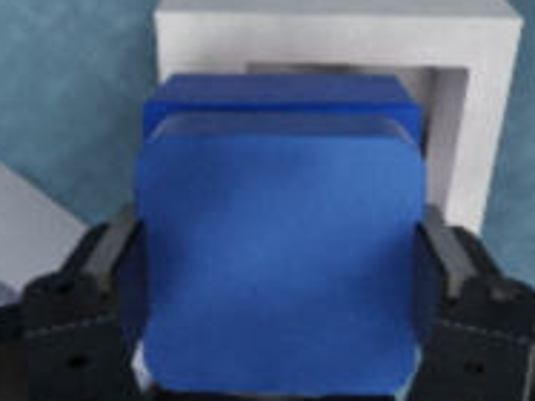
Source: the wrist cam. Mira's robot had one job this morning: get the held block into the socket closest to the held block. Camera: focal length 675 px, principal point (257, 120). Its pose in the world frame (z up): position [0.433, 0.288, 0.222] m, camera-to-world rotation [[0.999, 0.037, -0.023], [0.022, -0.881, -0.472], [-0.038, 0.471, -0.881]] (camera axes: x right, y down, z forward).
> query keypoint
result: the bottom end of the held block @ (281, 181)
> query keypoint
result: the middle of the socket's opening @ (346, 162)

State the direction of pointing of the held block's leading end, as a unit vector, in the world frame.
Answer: [0.02, -0.24, -0.97]
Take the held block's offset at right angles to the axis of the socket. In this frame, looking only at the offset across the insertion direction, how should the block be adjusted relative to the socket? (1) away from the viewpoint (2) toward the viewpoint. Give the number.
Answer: 1
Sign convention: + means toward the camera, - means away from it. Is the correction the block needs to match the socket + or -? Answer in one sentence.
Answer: The correction is -.
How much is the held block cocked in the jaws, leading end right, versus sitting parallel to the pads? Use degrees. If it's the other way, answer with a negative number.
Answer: 0
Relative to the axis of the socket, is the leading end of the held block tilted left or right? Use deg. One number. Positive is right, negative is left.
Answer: -1
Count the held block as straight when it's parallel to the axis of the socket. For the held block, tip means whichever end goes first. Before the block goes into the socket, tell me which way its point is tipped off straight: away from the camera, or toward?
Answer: Away
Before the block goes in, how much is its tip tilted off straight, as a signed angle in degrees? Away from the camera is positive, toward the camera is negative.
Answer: +14°
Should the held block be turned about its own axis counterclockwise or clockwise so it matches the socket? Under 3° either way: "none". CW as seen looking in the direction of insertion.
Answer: none
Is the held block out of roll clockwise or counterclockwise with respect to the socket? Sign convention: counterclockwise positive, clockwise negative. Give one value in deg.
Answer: 1
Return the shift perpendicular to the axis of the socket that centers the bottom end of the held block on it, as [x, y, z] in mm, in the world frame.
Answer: [19.7, 0.3, 0.0]
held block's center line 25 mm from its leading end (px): (280, 214)
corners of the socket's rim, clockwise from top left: (238, 61), (470, 67), (439, 250), (239, 244)
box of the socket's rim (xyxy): [238, 61, 470, 250]
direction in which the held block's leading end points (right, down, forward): [0.05, -0.24, 0.97]
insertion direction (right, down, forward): [0.04, -0.47, 0.88]
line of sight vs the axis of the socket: 32°
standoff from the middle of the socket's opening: 11.6 mm
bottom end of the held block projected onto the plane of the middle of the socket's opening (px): (282, 161)
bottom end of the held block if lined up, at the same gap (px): (349, 183)
